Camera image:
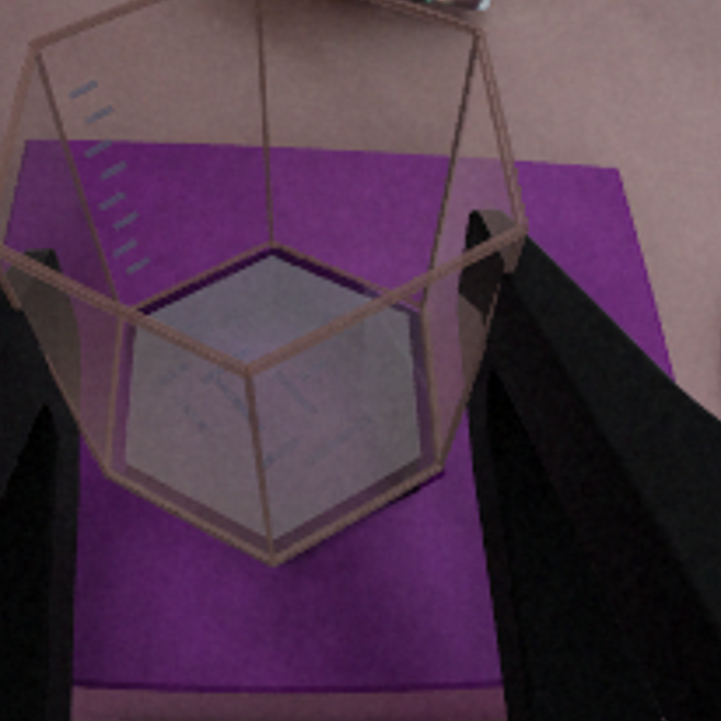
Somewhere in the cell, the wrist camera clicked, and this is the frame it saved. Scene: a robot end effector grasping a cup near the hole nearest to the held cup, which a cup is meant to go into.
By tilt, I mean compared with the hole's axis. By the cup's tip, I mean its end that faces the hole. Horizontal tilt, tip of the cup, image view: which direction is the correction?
Left

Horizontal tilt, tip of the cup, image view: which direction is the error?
Right

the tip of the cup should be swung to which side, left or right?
left

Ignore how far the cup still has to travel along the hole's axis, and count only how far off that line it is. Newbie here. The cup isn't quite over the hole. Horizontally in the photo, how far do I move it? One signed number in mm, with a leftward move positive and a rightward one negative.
-1.0 mm

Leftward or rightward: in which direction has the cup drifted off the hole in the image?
Leftward

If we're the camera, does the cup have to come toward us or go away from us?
away from us

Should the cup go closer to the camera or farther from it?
Farther

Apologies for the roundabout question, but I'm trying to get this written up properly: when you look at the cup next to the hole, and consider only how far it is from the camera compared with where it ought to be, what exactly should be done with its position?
Move it farther from the camera
